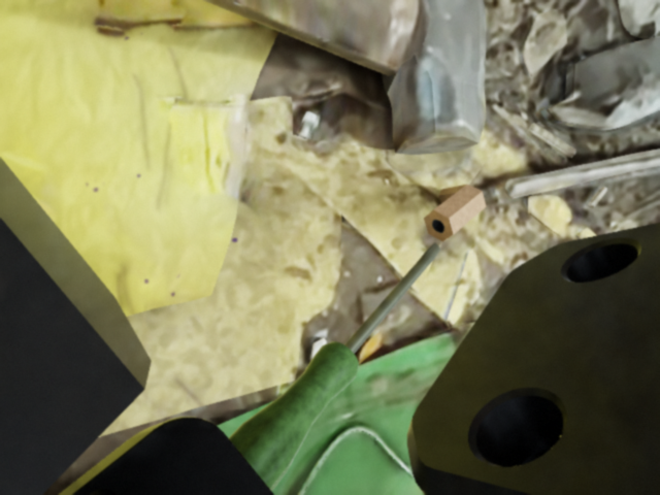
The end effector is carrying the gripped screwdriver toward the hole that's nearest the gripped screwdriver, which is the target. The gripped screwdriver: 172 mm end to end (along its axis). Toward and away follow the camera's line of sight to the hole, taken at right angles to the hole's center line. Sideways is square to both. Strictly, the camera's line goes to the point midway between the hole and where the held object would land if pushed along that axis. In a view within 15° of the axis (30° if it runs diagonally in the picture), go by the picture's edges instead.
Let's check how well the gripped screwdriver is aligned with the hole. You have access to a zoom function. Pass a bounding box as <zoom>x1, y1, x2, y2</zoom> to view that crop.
<zoom>370, 190, 480, 300</zoom>
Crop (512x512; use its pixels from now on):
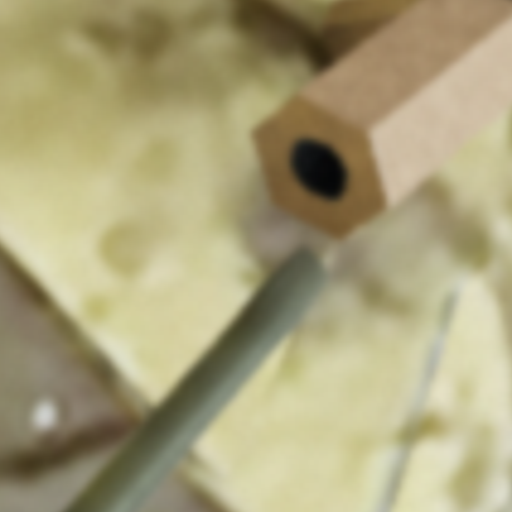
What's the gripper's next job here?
Swing the gripped screwdriver's tail end 6.2 deg up in the image, pivoting on its leading end. Shift the gripped screwdriver 6.9 mm up in the image and 1.0 mm away from the camera. Then push it straight in.
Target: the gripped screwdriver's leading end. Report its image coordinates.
[316, 261]
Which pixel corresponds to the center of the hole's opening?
[318, 169]
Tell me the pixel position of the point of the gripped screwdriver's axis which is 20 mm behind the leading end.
[214, 379]
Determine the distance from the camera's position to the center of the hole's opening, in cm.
22.0 cm
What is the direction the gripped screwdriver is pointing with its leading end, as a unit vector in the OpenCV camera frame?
[0.60, -0.54, 0.59]
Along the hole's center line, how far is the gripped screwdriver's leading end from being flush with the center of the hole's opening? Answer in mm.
9.5 mm
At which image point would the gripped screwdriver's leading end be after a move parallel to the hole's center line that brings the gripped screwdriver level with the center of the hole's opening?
[370, 216]
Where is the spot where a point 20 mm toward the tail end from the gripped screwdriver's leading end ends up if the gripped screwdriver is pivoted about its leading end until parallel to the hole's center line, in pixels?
[194, 364]
